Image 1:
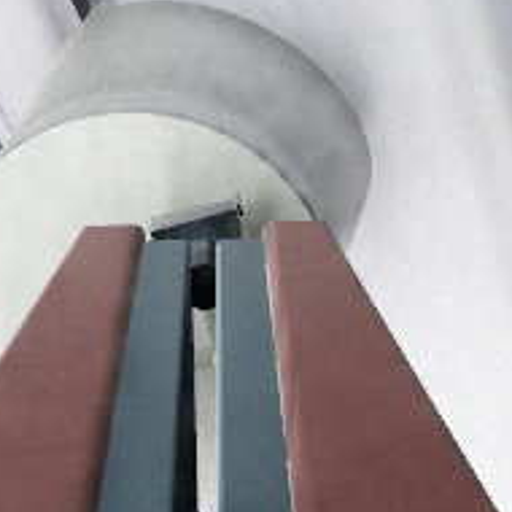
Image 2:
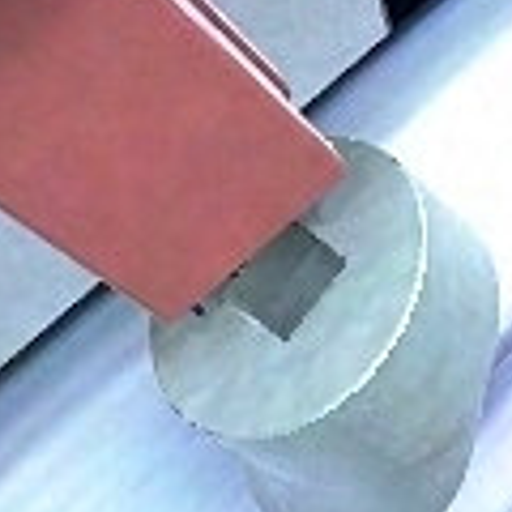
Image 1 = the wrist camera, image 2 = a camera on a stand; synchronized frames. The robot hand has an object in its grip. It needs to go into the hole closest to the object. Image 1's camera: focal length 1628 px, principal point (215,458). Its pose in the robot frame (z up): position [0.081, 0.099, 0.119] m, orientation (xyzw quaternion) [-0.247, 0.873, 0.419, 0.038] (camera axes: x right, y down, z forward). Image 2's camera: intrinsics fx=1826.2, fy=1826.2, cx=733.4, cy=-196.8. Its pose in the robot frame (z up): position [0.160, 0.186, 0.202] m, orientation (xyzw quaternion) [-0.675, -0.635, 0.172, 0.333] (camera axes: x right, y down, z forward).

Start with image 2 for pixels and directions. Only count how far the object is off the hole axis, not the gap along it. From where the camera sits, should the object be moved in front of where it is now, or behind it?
in front
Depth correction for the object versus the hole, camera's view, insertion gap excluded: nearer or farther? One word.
nearer
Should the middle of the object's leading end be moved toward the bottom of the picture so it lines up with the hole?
No
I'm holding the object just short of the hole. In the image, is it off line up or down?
down
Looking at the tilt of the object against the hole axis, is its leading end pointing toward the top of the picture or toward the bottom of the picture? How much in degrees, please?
Down, 6°
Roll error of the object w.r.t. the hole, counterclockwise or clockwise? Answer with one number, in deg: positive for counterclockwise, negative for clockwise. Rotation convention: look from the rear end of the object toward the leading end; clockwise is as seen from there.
1
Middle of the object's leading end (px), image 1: (205,239)
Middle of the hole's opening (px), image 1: (133,320)
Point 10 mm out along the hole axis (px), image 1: (124,355)
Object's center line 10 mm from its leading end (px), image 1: (204,284)
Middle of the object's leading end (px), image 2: (200,280)
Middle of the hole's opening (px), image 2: (284,278)
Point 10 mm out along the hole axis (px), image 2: (225,236)
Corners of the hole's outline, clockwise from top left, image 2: (286,213), (348,261), (281,347), (220,295)
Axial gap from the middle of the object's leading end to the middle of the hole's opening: 1.9 mm
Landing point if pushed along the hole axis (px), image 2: (211,287)
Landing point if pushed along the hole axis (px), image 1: (205,234)
